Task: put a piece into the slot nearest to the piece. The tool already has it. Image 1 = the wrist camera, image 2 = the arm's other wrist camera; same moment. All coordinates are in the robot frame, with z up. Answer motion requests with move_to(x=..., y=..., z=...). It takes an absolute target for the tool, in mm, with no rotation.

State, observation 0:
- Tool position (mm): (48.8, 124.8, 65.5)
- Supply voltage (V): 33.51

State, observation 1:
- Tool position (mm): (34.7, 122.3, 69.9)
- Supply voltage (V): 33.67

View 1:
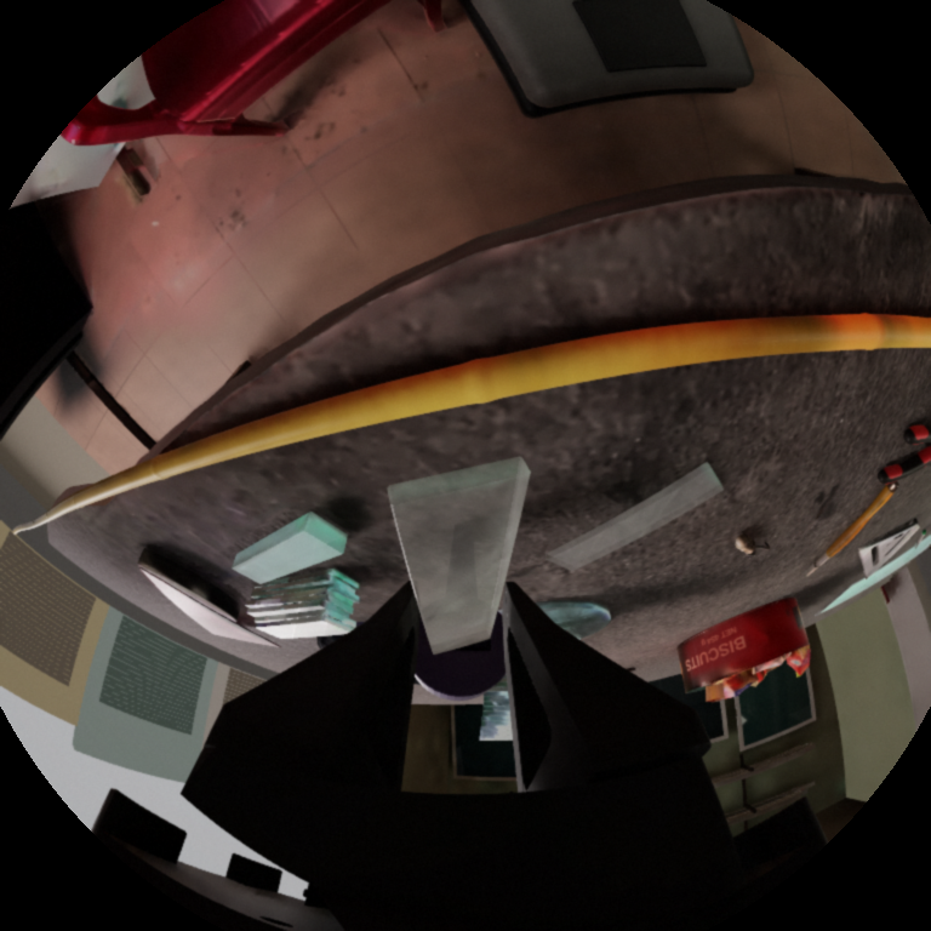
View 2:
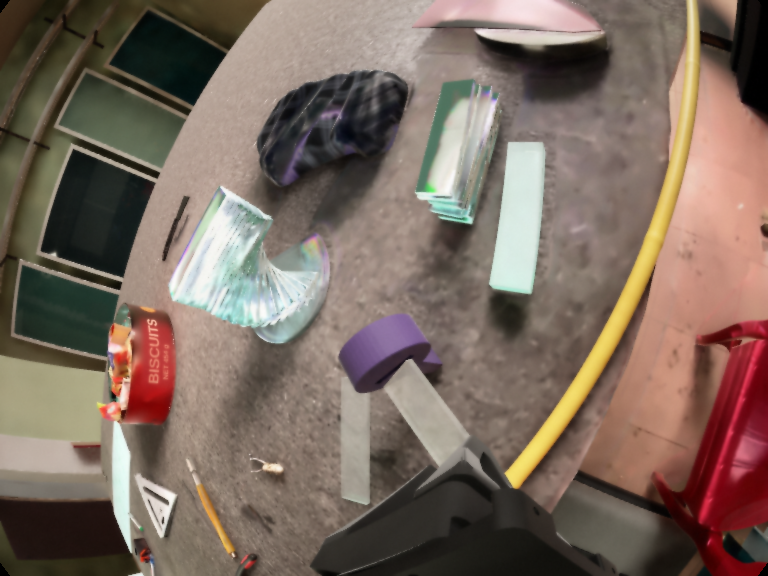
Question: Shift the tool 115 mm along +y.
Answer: move_to(x=34.7, y=237.3, z=69.9)
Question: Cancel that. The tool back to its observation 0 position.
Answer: move_to(x=48.8, y=124.8, z=65.5)
